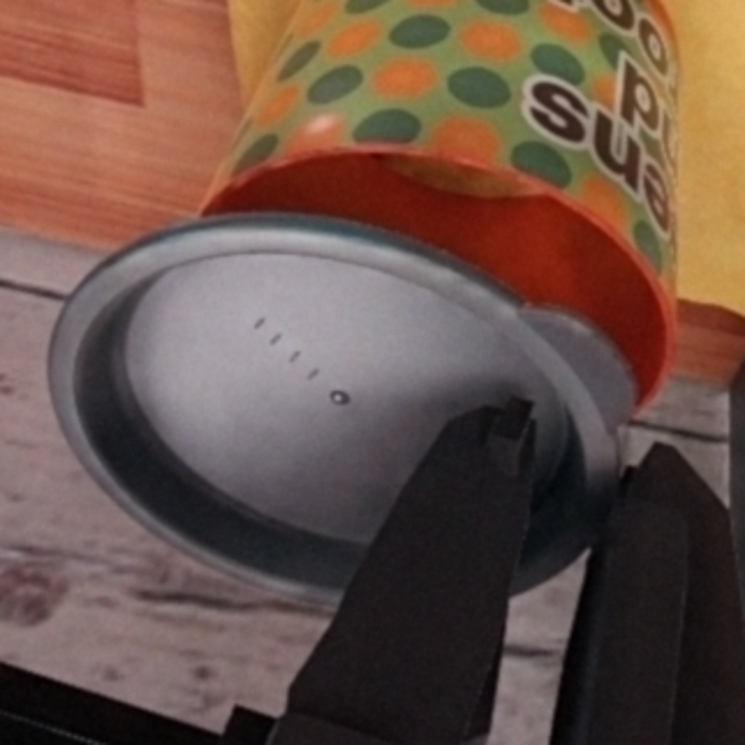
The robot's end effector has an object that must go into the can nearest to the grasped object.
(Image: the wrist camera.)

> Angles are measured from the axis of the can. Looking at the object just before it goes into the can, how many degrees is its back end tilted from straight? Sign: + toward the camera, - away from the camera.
+8°
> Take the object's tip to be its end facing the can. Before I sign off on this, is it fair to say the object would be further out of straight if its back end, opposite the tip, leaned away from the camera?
No
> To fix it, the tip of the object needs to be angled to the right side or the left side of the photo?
It needs to be angled to the left side.
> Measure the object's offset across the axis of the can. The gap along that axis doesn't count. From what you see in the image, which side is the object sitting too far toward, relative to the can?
The left
